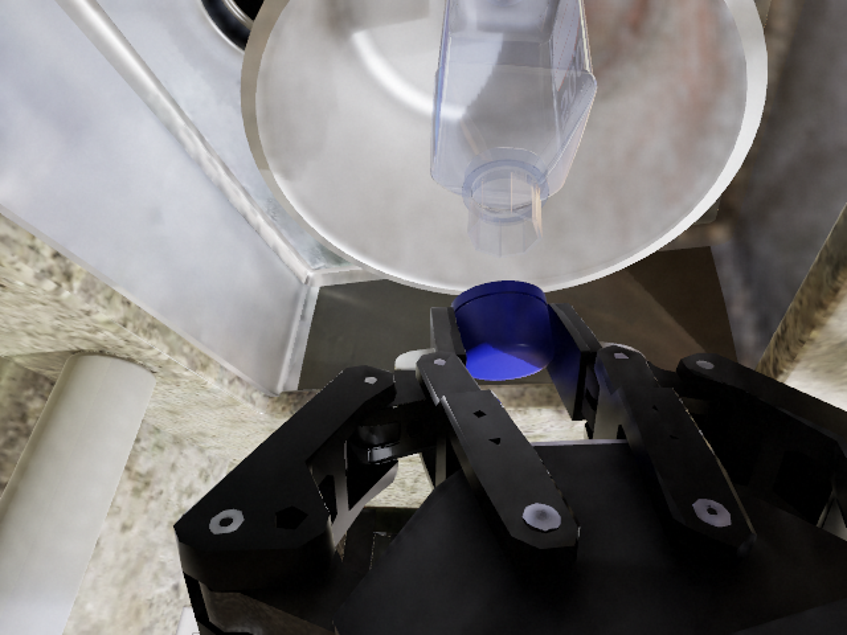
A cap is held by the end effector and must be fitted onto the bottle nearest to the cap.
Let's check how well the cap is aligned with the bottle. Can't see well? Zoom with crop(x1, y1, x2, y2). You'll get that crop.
crop(370, 140, 630, 400)
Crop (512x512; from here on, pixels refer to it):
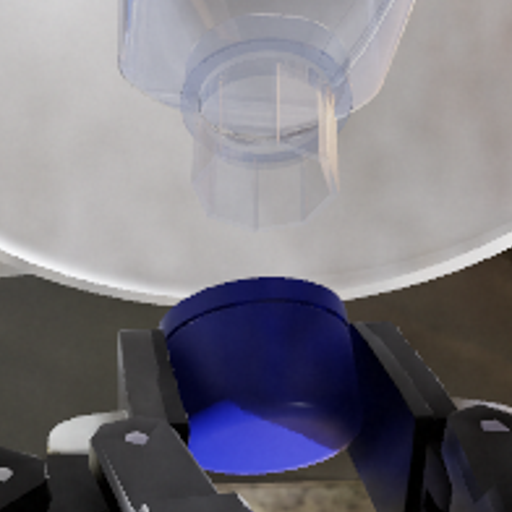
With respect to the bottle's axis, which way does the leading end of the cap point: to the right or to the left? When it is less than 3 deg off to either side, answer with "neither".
left
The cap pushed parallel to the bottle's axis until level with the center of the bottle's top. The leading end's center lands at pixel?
[253, 204]
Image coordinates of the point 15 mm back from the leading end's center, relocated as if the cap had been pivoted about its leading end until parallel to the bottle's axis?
[250, 404]
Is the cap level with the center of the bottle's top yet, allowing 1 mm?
no
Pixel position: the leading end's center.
[251, 325]
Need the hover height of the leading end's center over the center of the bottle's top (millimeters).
26.0 mm
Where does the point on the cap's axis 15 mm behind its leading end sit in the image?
[262, 406]
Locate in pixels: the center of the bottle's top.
[264, 190]
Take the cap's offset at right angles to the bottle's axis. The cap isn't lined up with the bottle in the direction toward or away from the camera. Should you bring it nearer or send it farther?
Nearer
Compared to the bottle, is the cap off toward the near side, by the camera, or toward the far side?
Toward the far side, 4.1 mm.
